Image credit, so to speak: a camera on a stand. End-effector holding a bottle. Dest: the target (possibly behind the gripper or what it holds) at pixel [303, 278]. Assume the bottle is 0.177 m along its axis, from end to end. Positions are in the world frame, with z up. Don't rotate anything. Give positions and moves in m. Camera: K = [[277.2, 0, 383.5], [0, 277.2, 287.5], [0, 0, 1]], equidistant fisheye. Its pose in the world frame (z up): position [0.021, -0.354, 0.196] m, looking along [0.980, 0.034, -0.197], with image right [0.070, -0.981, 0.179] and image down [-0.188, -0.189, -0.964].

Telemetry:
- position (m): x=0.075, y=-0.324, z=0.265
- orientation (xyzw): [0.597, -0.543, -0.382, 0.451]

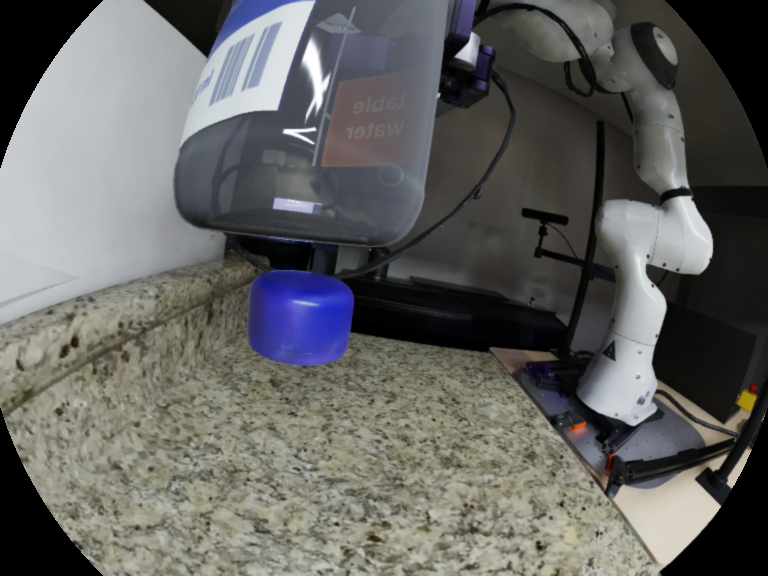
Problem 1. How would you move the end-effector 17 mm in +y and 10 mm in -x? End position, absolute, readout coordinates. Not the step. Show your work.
Now at x=0.075, y=-0.324, z=0.265
Move by x=-0.010, y=0.017, z=0.000
x: 0.075 - 0.010 = 0.065
y: -0.324 + 0.017 = -0.307
z: 0.265 + 0.000 = 0.265
=> x=0.065, y=-0.307, z=0.265
